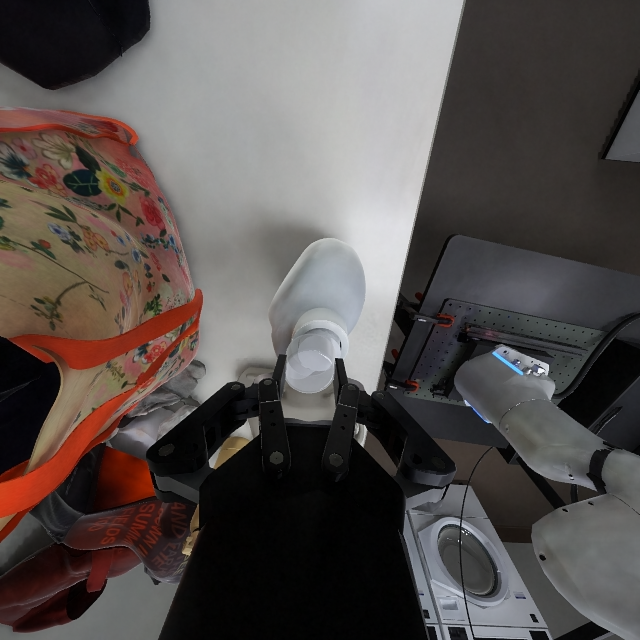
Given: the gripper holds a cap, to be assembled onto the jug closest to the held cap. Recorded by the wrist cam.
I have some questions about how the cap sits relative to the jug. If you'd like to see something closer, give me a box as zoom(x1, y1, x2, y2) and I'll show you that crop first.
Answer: zoom(250, 310, 350, 410)
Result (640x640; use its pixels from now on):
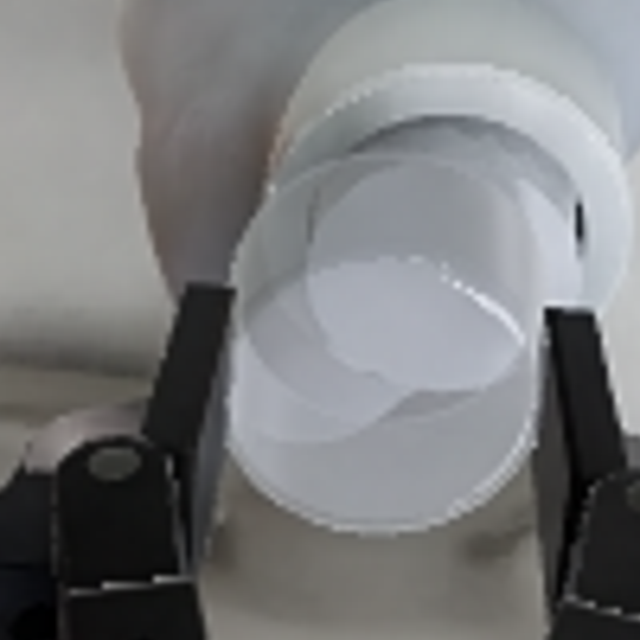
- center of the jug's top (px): [443, 280]
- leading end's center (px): [388, 292]
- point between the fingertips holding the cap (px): [384, 354]
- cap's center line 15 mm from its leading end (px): [385, 351]
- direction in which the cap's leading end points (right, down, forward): [-0.01, -0.39, 0.92]
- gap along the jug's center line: 3.3 mm
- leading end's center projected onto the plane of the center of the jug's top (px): [389, 279]

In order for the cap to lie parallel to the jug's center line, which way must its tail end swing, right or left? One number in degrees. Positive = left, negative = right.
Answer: 0.5

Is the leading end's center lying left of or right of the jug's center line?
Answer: left
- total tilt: 2.5°
